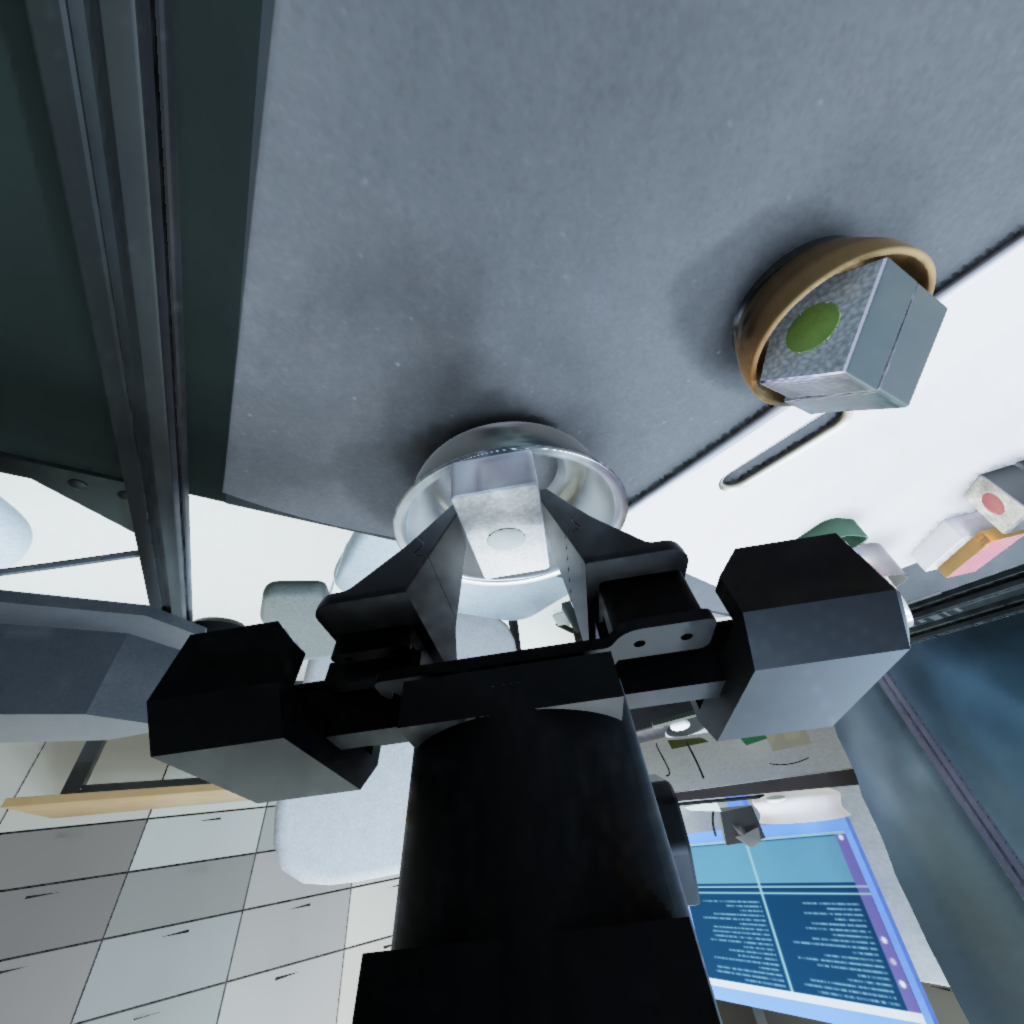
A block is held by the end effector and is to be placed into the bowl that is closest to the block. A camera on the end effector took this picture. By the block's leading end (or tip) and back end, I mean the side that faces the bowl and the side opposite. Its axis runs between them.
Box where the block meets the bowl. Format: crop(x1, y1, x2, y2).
crop(170, 110, 740, 680)
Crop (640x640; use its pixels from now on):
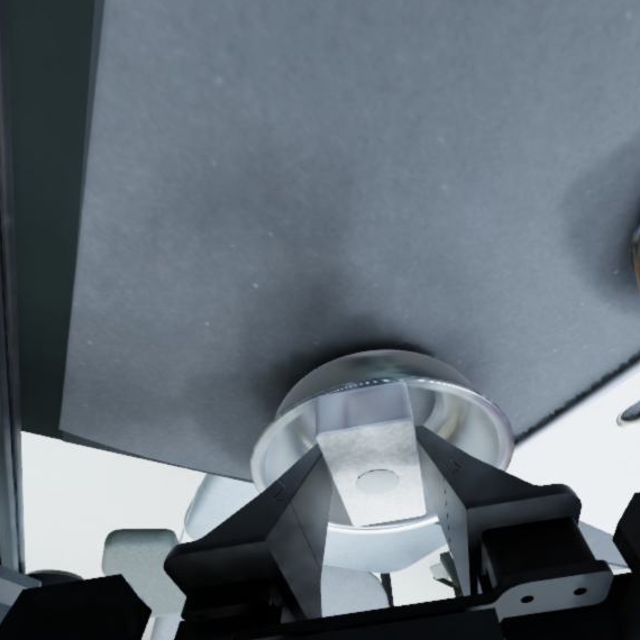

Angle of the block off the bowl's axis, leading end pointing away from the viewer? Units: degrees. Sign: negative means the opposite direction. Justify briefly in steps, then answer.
If it were straight, the block would be seen about 51° from end-on
It's seen about 51° from end-on
Its back end leans 51 - 51 = 0°
So: 0

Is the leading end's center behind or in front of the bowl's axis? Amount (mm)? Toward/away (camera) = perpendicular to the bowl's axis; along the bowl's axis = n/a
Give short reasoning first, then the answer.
Leading end at (374, 443), bowl at (383, 473)
Gap along the axis ≈ 1.7 mm
Pushed straight in, it lands at (374, 440)
Its miss has a component of 33.3 px toward the viewer
Scale that way ≈ 1.26 px/mm
Offset = 33.3 / 1.26 = 26.4 mm
So: in front, 26.4 mm

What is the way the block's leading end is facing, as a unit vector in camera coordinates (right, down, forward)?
[-0.10, -0.78, 0.62]

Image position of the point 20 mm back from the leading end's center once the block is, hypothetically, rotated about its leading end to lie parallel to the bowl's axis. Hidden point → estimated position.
(378, 480)

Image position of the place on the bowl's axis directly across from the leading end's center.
(384, 475)
